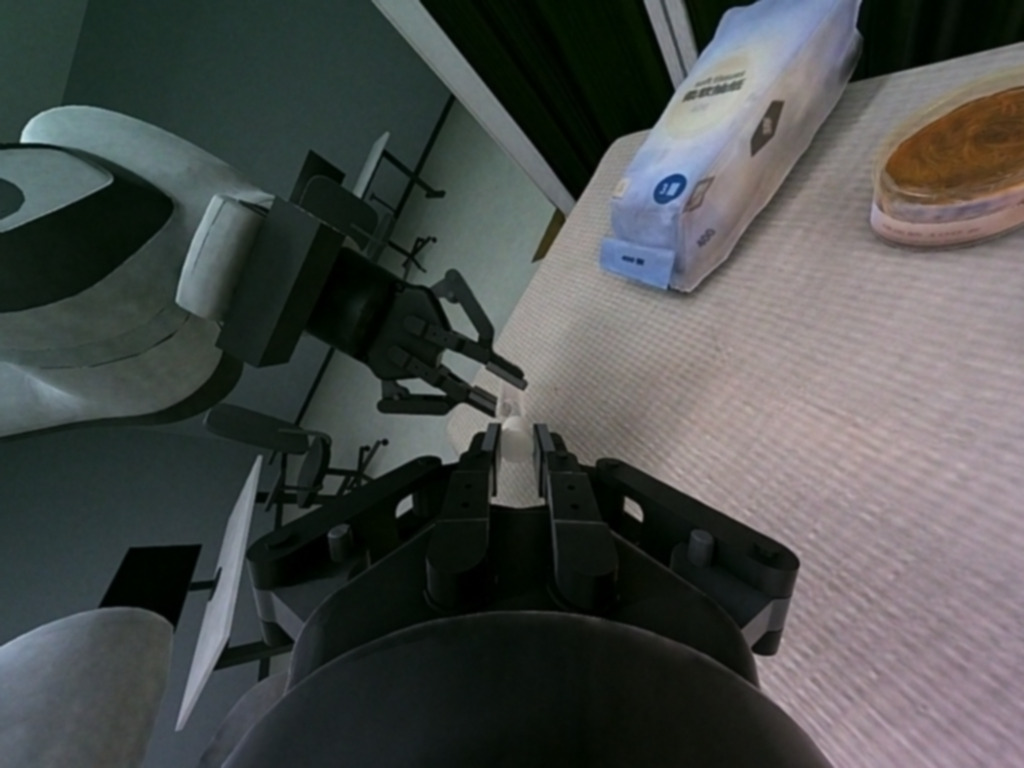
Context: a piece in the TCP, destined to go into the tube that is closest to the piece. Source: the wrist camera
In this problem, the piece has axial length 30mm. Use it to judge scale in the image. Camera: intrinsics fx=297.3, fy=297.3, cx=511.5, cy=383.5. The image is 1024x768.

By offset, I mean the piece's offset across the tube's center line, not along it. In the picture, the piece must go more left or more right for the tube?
More left
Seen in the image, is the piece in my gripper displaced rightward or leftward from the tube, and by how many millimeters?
Rightward, 3 mm
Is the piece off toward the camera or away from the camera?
away from the camera
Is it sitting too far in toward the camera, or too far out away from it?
Too far out away from it
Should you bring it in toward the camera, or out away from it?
In toward the camera
